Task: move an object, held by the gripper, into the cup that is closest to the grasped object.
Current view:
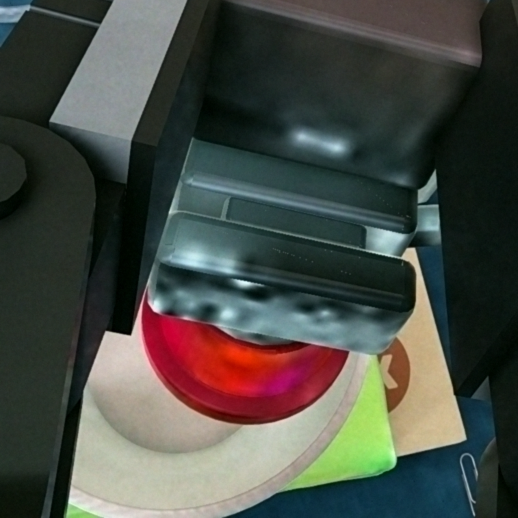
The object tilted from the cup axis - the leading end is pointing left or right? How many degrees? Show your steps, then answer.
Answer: Leading end at [246, 326]
50 mm back along its center line: [307, 154]
If it were straight, that would be at [273, 262]
The difference has a component of 33.6 px right
At about 8.06 px/mm, that's 33.6 / 8.06 = 4.2 mm
Its top leans asin(4.2 / 50) = 5° that way, so its leading end points left
Final answer: Left, 5°
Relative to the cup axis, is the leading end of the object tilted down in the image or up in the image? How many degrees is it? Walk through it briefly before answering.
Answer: Leading end at [246, 326]
50 mm back along its center line: [307, 154]
If it were straight, that would be at [273, 262]
The difference has a component of 116.2 px up in the image
At about 7.71 px/mm, that's 116.2 / 7.71 = 15.1 mm
Its top leans asin(15.1 / 50) = 18° that way, so its leading end points down in the image
Final answer: Down, 18°
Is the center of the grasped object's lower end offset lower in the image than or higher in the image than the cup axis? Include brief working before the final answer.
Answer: Leading end at [246, 326], cup at [184, 308]
Gap along the axis ≈ 7.0 mm
Pushed straight in, it lands at [244, 331]
Its miss has a component of 21.1 px down in the image
Scale that way ≈ 5.37 px/mm
Offset = 21.1 / 5.37 = 3.9 mm
Final answer: Lower
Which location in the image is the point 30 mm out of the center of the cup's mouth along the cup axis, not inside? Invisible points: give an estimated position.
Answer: [181, 274]
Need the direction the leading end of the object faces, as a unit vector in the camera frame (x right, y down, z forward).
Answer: [-0.26, 0.61, 0.75]
